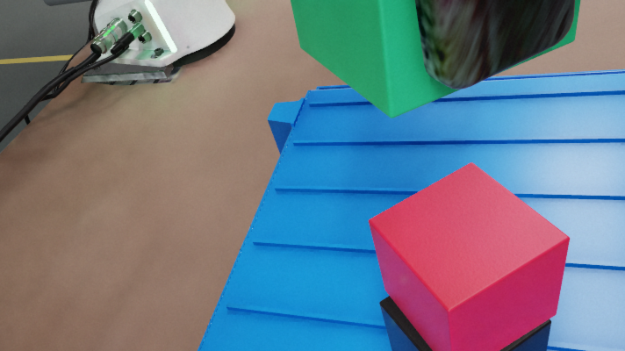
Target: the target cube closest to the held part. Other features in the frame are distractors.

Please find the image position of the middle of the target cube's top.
(461,227)

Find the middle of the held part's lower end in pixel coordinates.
(423,45)

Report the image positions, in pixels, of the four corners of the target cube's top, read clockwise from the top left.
(366,219), (471,160), (572,237), (448,312)

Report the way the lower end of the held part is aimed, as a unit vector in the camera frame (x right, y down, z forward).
[0.20, 0.76, 0.62]

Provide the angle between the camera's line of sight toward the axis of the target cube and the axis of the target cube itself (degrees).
40°

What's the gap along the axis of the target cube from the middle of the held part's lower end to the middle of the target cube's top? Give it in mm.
54.7 mm

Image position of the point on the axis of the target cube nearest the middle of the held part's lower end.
(452,37)

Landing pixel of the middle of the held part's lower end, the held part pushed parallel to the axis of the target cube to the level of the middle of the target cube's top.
(440,233)

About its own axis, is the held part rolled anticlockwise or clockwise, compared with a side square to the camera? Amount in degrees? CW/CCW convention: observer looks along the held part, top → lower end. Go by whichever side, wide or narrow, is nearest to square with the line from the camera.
Anticlockwise, 33°

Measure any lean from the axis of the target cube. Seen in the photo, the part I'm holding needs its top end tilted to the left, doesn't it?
Yes

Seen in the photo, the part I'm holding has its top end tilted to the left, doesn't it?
No

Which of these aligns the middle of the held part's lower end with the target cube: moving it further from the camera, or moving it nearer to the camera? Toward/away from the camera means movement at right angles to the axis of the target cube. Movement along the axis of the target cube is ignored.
Further

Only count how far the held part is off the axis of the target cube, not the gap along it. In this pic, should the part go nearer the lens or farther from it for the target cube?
Farther

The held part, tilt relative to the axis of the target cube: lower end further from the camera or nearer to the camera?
Nearer

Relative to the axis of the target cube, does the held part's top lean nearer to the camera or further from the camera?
Further

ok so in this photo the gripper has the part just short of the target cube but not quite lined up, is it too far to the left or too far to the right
too far to the left

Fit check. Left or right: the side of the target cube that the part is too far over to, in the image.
Left
